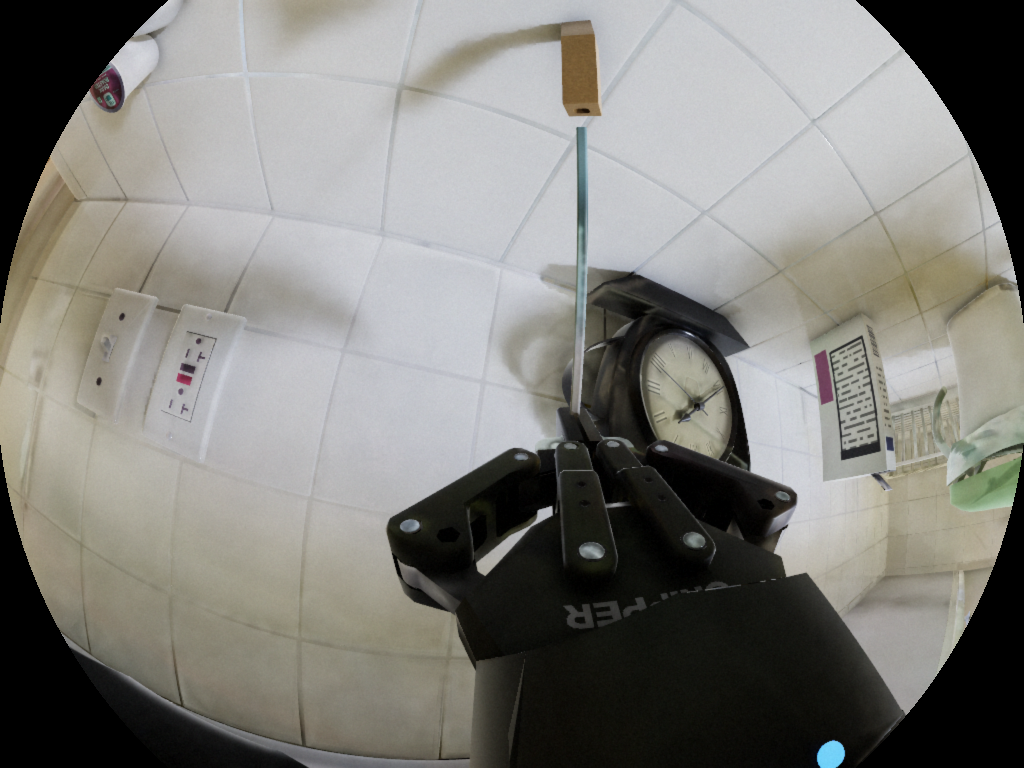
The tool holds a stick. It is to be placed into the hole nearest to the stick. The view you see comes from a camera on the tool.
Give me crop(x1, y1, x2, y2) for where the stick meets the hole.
crop(520, 60, 640, 180)
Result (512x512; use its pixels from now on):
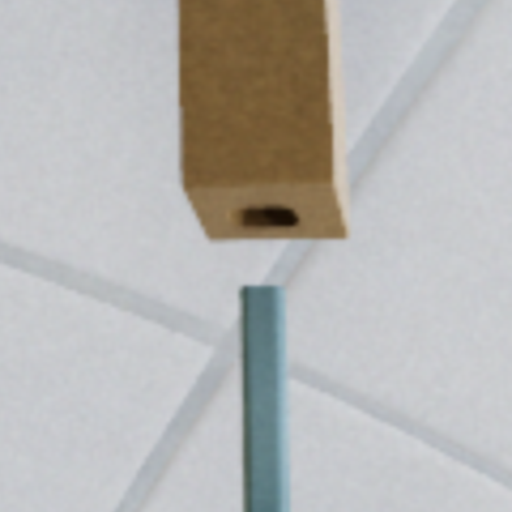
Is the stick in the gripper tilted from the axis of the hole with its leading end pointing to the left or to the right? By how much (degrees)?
Left, 0.7 degrees
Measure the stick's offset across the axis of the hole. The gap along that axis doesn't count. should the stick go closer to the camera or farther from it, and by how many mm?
farther from the camera, 1.9 mm
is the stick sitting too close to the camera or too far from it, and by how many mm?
too close to the camera, 1.9 mm
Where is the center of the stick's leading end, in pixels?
(262, 290)
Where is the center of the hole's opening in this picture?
(262, 217)
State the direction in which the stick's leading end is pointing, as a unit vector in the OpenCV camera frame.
[0.00, -0.94, -0.33]
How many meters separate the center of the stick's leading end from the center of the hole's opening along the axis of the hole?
0.0094 m
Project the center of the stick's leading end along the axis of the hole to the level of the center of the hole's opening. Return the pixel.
(261, 209)
